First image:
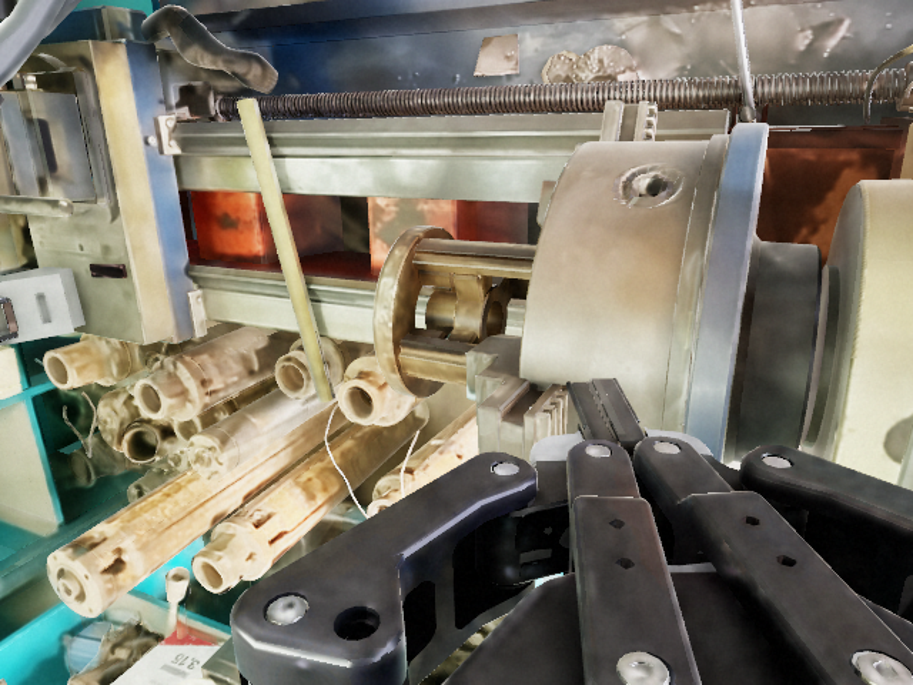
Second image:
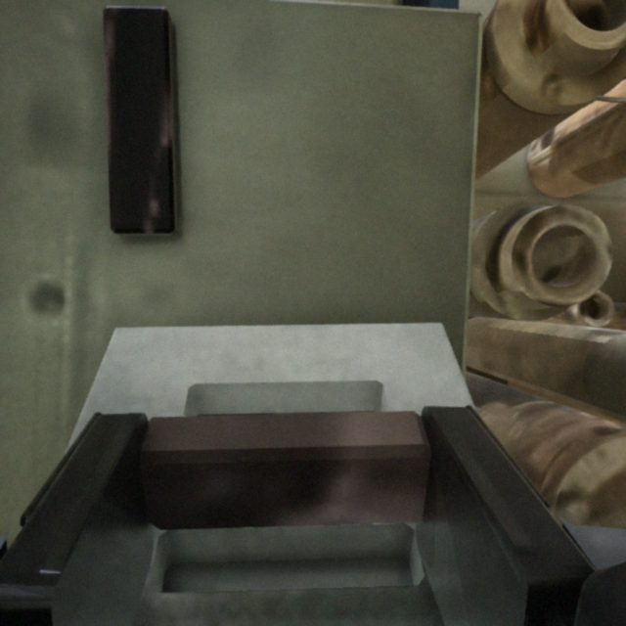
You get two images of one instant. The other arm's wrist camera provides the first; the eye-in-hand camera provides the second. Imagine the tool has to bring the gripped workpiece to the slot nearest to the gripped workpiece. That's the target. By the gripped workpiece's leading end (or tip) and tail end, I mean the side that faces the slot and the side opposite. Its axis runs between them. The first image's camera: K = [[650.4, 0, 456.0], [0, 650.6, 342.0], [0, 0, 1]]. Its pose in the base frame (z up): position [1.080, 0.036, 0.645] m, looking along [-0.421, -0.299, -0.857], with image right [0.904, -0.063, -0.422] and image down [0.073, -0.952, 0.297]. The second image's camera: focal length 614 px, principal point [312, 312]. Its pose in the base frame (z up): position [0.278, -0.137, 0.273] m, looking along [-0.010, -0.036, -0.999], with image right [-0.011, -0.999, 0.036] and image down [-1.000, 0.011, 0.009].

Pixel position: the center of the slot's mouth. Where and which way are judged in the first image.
[9, 313]
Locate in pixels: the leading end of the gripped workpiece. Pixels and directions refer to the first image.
[9, 315]
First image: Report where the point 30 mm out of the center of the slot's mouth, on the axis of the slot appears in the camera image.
[8, 318]
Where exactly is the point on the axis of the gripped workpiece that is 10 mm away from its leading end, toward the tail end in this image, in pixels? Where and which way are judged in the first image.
[10, 317]
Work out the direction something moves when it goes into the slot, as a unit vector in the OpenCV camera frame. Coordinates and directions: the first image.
[-0.54, -0.22, 0.81]
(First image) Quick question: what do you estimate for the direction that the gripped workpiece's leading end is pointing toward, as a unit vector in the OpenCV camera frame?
[-0.58, -0.20, 0.79]
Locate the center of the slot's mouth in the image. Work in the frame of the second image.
[287, 556]
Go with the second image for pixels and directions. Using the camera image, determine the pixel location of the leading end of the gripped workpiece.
[289, 506]
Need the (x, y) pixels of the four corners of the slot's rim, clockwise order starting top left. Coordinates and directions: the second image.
[160, 530], [413, 523], [426, 584], [147, 593]
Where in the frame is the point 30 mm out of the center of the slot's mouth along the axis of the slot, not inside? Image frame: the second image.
[285, 406]
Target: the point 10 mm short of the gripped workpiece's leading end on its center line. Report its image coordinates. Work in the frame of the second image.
[288, 454]
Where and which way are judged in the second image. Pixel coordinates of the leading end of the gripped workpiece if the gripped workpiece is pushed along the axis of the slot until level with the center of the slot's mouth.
[290, 553]
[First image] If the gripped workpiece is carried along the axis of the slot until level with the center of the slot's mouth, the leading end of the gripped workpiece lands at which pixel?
[9, 314]
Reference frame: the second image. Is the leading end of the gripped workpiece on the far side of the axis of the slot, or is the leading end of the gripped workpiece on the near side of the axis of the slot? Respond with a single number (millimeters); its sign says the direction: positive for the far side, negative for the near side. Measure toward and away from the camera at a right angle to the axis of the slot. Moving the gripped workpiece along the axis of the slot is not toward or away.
0.4
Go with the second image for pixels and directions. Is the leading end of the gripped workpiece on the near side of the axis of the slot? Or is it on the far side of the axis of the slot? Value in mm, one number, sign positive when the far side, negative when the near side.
0.4
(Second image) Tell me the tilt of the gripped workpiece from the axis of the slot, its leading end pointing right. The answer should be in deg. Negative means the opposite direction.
0
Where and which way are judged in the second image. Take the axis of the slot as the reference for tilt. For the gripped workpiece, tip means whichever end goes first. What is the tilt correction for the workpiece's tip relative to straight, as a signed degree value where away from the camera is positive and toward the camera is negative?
+3°
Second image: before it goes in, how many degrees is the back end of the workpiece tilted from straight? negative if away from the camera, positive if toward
-3°
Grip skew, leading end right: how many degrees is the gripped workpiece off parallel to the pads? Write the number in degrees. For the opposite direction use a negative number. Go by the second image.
2
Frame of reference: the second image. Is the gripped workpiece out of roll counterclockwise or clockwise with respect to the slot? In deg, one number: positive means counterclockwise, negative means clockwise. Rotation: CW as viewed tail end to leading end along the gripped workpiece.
0
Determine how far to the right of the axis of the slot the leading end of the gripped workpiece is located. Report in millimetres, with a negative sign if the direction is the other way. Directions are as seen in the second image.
0.4
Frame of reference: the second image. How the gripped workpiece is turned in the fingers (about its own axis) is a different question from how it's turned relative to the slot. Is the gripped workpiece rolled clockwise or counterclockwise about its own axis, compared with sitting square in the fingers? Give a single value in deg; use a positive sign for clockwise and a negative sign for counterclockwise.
0
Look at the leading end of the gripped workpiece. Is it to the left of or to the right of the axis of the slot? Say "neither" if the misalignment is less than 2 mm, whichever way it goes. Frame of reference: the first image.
neither
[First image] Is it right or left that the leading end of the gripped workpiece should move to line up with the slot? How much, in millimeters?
left, 0.5 mm
